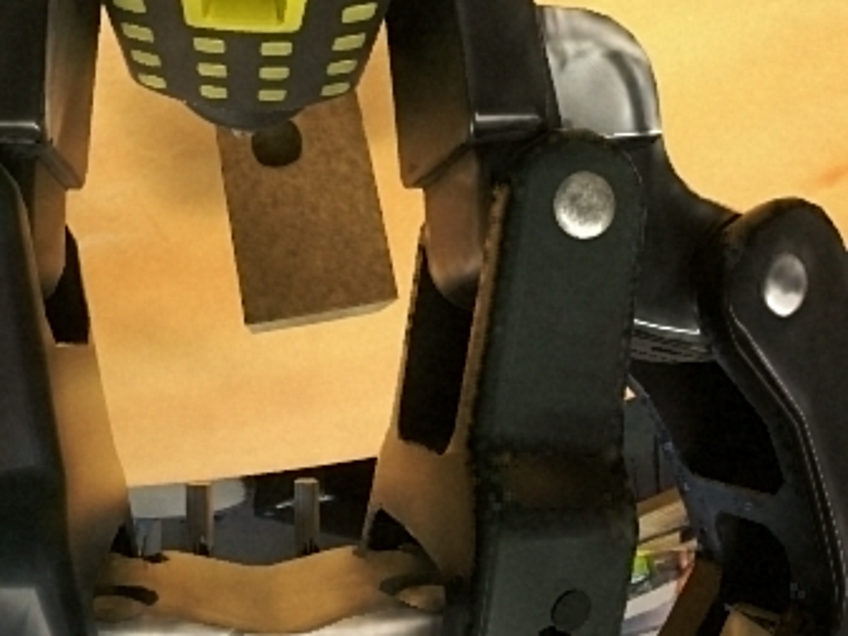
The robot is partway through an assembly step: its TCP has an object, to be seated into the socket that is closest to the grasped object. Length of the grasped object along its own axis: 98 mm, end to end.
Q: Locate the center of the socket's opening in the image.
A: (277, 142)

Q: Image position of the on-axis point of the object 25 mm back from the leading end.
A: (246, 87)

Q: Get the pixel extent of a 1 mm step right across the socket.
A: 4.4

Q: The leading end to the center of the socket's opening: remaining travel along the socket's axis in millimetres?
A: 26.7 mm

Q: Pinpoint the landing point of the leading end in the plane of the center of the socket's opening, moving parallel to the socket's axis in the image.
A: (250, 167)

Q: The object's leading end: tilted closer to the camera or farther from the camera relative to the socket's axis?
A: Farther

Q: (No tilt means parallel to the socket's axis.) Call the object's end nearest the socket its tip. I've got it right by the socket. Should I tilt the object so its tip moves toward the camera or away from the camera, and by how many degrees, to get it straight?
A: Tip toward the camera, 2.0°

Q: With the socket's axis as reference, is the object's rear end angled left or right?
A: Right

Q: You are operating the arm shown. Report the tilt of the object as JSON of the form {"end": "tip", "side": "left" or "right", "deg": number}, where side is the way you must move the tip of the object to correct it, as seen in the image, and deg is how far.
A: {"end": "tip", "side": "right", "deg": 3.4}

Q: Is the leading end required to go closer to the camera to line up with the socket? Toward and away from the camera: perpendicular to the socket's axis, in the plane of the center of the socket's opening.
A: No

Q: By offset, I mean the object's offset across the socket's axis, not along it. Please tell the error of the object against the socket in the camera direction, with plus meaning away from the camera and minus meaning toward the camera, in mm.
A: -5.2 mm
